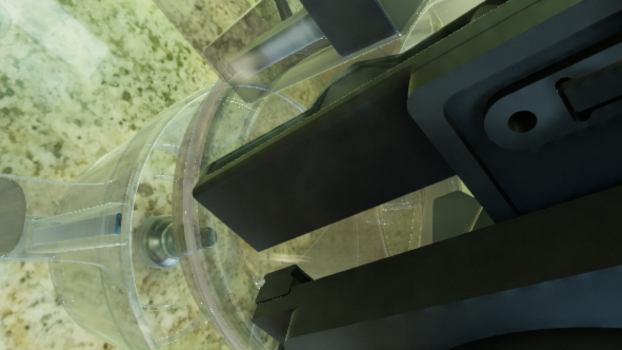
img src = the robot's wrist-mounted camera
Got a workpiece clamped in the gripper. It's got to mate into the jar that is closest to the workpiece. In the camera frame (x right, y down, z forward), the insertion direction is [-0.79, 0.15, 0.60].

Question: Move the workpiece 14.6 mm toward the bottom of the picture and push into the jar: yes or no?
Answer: No. Tilt the workpiece's back end 12 deg further from the camera, pivoting on its leading end. Then make that move, and slide it straight in.
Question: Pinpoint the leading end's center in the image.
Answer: (325, 203)
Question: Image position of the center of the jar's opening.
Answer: (272, 232)
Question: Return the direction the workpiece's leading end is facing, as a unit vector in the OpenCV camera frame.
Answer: [-0.64, 0.13, 0.76]
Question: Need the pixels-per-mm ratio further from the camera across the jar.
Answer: 1.1
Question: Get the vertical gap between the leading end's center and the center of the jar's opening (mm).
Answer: 46.6 mm
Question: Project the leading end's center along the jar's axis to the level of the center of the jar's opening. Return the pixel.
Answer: (270, 210)
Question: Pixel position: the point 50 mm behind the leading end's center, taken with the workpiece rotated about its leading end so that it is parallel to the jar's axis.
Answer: (399, 194)
